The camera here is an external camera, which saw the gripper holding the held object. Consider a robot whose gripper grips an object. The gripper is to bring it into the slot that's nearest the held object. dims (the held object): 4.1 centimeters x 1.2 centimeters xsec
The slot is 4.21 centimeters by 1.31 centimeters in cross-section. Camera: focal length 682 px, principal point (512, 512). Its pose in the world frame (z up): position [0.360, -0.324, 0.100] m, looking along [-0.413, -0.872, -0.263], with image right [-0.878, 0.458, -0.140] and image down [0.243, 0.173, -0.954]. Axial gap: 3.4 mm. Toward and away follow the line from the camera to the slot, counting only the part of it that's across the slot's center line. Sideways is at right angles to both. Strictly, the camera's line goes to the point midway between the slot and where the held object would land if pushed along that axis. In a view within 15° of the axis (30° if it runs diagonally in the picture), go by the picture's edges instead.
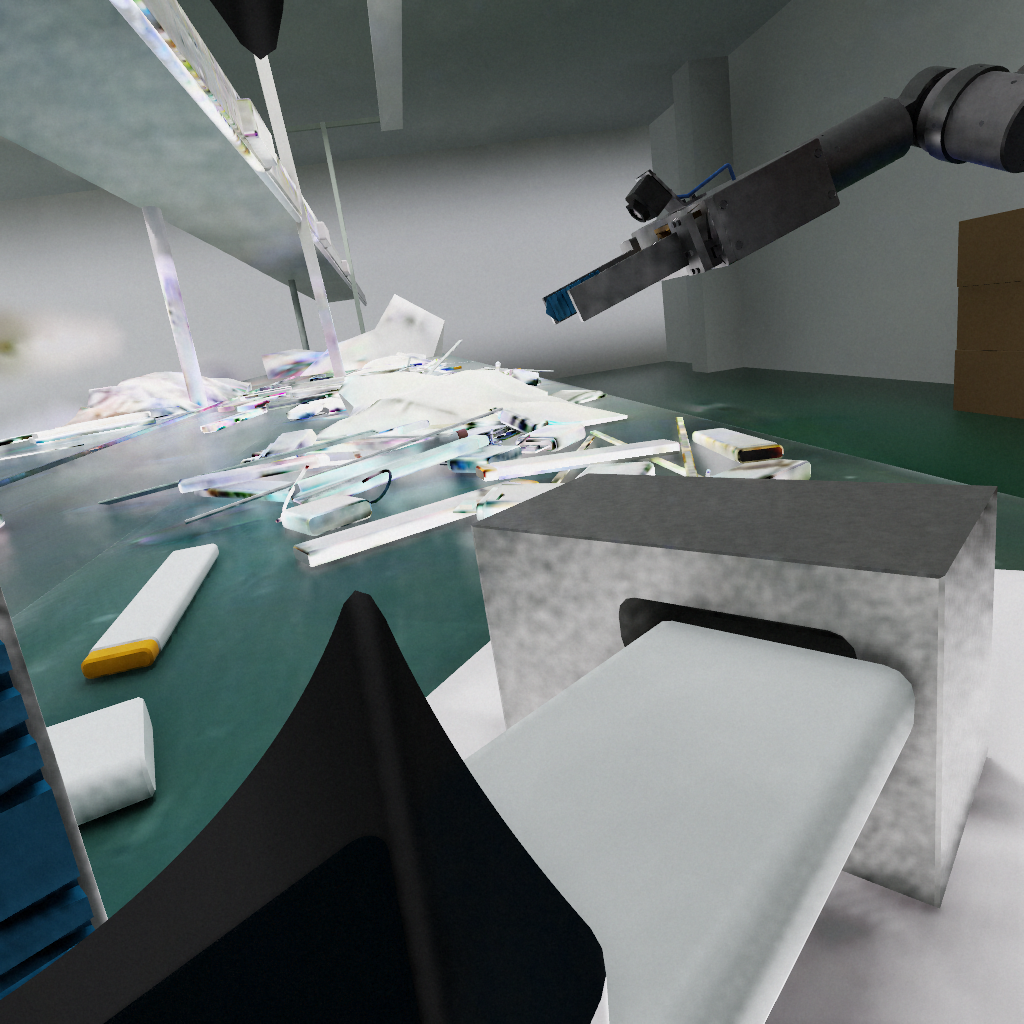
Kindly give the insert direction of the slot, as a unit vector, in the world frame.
[-0.93, -0.36, 0.00]

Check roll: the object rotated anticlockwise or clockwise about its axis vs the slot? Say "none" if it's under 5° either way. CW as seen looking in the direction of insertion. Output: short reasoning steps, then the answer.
Across its leading end, its midline runs from (653, 647) to (914, 711)
Matched to the slot, that would run from (653, 650) to (914, 707)
So it's rolled about 1° clockwise
=> none

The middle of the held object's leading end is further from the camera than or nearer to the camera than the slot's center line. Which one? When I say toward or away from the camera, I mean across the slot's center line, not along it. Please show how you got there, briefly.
Leading end at (767, 675), slot at (724, 647)
Gap along the axis ≈ 3.4 mm
Pushed straight in, it lands at (775, 665)
Its miss has a component of 20.0 px nearer to the camera
Scale that way ≈ 4.84 px/mm
Offset = 20.0 / 4.84 = 4.1 mm
=> nearer

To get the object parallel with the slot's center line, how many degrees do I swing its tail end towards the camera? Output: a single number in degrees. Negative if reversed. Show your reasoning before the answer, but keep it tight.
If it were straight, the object would be seen about 37° from end-on
It's seen about 34° from end-on
Its tail end leans 37 - 34 = 3° nearer to the camera, so its leading end points further from the camera
=> -3

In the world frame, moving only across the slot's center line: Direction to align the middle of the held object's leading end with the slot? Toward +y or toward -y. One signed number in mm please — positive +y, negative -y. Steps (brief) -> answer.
Move to the right ≈ -7.7 mm, along [-0.29, 0.74, -0.60]
Move further from the camera ≈ 4.1 mm, along [0.22, -0.56, -0.80]
y: -7.7 × 0.74 + 4.1 × -0.56 = -8.0 mm
=> -8.0

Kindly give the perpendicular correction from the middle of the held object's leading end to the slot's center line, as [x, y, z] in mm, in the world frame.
[3.1, -8.0, 1.3]

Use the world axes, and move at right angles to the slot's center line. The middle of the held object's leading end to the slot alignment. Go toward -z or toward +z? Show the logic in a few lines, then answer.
Move to the right ≈ -7.7 mm, along [-0.29, 0.74, -0.60]
Move further from the camera ≈ 4.1 mm, along [0.22, -0.56, -0.80]
z: -7.7 × -0.6 + 4.1 × -0.8 = 1.3 mm
=> +z

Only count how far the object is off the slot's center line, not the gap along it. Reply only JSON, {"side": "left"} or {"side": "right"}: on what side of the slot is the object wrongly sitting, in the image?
{"side": "right"}

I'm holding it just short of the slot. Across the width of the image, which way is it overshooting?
To the right.

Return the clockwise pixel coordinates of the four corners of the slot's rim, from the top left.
(616, 594), (857, 635), (859, 713), (623, 656)

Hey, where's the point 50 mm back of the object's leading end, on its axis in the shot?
(586, 865)

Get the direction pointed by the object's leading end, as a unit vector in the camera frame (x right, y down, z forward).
[0.65, -0.23, 0.72]

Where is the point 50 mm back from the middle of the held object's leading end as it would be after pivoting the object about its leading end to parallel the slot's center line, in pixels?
(586, 888)
